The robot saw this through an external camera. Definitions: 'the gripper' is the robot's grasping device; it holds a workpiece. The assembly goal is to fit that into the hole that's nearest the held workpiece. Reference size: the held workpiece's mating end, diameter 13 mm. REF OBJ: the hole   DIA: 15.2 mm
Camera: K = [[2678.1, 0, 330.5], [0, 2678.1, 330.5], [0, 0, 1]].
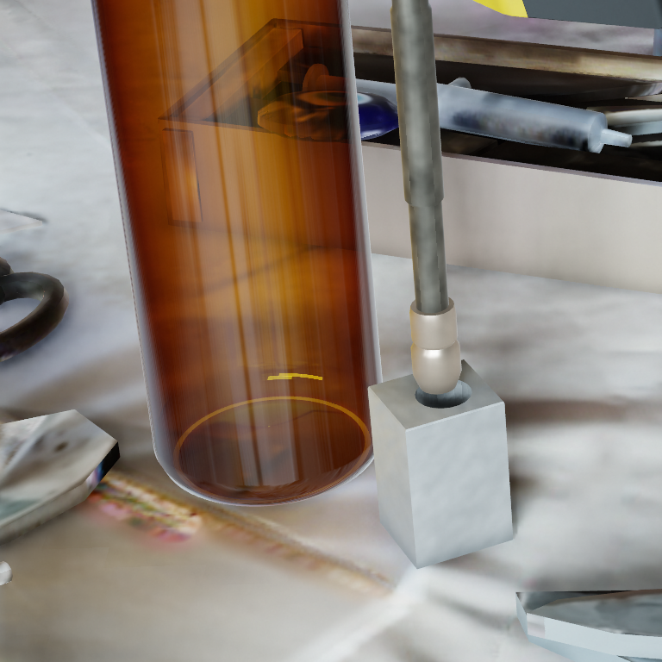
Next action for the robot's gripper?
Move the workpiece 1.2 mm right and 1.5 mm closer to the camera. Then slide it straight in.
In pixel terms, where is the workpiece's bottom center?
[438, 388]
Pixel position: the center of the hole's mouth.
[443, 393]
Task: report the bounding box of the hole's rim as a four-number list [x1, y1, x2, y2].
[415, 378, 471, 408]
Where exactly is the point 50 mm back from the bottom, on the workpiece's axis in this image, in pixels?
[426, 223]
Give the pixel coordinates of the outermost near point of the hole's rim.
[444, 408]
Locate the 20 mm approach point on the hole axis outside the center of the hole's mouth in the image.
[438, 328]
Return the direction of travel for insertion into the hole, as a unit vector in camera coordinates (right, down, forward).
[0.09, 0.86, 0.50]
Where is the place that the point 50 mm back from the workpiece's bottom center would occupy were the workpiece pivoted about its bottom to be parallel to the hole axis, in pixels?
[425, 223]
